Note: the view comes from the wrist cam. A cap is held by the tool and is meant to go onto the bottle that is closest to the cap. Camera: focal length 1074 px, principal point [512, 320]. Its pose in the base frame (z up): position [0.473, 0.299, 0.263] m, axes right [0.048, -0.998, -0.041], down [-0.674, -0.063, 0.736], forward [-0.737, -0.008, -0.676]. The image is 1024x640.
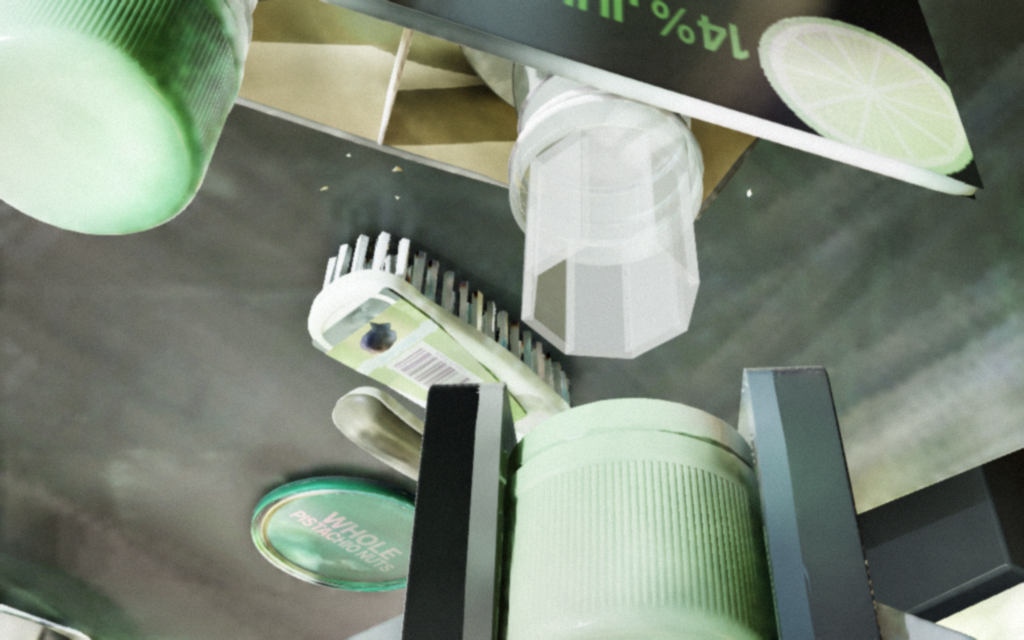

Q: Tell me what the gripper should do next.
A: Tilt the cap's back end 4° further from the camera, pivoting on its leading end. Move the cap 1.6 mm to the left. Then slide it straight on.
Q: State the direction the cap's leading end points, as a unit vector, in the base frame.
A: [-0.07, 0.00, -1.00]
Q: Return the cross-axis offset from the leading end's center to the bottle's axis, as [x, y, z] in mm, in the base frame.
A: [-0.1, 1.7, 0.0]
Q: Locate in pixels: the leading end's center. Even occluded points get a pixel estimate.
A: [630, 483]
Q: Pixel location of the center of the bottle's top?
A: [608, 301]
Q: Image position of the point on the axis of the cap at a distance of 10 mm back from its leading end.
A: [634, 570]
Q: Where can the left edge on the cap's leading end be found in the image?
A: [503, 486]
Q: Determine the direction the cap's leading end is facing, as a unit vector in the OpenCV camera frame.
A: [0.04, -0.68, 0.73]
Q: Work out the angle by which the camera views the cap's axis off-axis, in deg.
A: 52°
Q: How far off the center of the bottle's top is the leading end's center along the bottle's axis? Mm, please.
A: 24.4 mm
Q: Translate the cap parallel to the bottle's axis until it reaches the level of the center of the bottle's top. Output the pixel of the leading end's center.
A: [623, 302]
